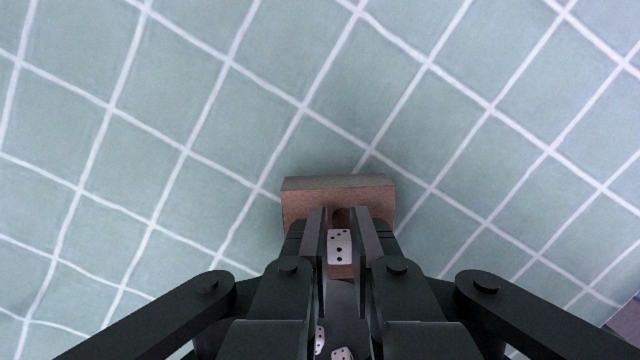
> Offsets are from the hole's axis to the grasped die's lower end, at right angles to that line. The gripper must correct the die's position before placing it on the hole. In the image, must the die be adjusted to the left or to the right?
To the right
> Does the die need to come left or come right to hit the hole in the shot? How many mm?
Right, 6.9 mm
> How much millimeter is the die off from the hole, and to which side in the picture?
6.9 mm to the left
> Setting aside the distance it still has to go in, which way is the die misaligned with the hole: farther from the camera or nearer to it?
Farther
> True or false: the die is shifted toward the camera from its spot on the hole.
False
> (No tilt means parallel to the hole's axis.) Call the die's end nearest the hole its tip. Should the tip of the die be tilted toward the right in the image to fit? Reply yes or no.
no
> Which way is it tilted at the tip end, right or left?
right
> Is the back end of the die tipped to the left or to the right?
left
